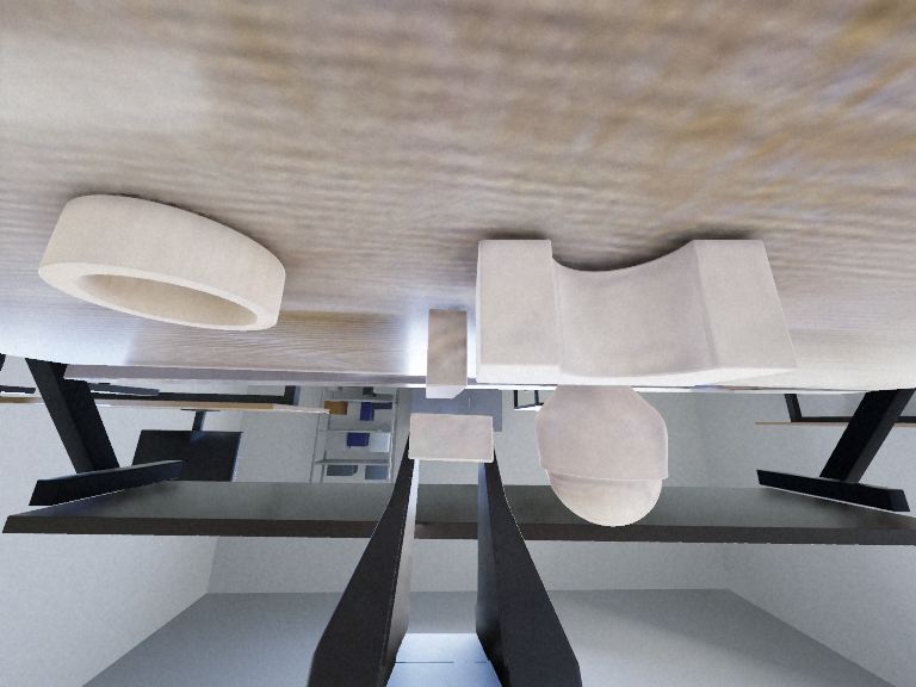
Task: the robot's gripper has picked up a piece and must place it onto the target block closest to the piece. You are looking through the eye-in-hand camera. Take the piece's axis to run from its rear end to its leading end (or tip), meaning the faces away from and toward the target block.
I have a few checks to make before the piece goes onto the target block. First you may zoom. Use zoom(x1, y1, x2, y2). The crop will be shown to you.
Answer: zoom(390, 370, 510, 490)
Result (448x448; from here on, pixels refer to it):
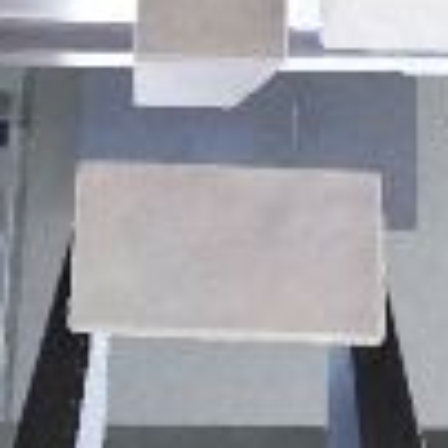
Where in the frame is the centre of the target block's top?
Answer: (194, 89)
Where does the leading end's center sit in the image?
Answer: (223, 187)
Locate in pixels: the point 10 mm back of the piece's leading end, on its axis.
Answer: (219, 275)
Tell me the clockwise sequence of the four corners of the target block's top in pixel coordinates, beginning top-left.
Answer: (128, 59), (291, 65), (236, 108), (131, 104)
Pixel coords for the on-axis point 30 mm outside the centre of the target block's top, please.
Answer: (185, 353)
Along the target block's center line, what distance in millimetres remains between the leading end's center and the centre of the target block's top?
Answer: 11.4 mm
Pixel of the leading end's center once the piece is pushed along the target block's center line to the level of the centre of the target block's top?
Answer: (225, 90)
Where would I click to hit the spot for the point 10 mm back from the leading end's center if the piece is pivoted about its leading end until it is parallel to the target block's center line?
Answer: (220, 275)
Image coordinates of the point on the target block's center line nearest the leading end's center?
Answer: (191, 186)
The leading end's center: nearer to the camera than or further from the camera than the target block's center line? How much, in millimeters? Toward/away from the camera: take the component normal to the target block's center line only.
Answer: Hard to tell from this view: probably between 5.0 mm nearer and 21.0 mm further. I'd look again from closer, or from another side.
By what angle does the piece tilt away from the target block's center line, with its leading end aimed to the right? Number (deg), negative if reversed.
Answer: 1
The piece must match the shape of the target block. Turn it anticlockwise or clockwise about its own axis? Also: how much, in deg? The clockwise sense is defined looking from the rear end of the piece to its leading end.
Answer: 4 degrees clockwise
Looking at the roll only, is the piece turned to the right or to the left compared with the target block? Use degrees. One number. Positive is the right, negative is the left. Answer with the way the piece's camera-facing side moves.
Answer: -4
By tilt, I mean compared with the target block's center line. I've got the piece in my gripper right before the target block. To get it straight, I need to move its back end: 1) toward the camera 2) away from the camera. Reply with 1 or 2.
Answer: 2
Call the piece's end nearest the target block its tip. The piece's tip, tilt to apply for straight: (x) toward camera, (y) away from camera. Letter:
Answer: x
